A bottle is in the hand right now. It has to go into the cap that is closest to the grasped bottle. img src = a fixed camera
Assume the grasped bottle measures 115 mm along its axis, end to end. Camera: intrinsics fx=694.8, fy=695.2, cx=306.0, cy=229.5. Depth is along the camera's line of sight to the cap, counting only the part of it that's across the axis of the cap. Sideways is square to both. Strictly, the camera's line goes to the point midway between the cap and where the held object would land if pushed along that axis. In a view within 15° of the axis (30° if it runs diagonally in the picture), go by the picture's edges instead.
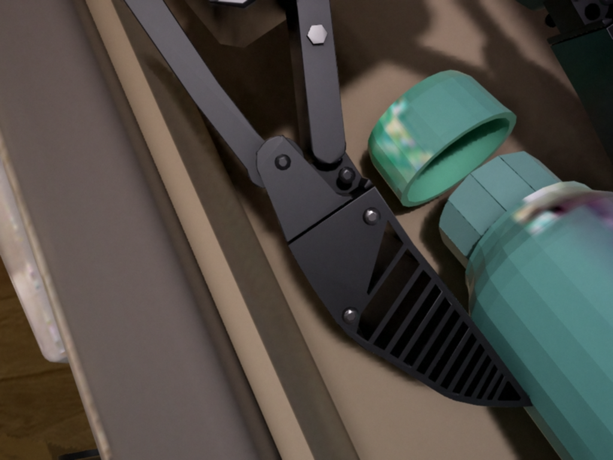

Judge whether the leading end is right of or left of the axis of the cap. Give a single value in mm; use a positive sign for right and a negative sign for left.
-0.2

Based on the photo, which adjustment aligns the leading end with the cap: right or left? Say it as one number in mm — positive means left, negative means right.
-0.2

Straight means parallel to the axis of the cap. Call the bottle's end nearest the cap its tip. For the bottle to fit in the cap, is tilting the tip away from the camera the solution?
No

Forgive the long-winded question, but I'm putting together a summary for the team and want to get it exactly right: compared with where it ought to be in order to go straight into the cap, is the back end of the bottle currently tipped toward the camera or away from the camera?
Toward
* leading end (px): (490, 201)
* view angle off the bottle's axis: 59°
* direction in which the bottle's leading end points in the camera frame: [-0.44, -0.65, 0.62]
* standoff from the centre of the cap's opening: 14.9 mm
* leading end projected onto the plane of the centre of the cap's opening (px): (457, 161)
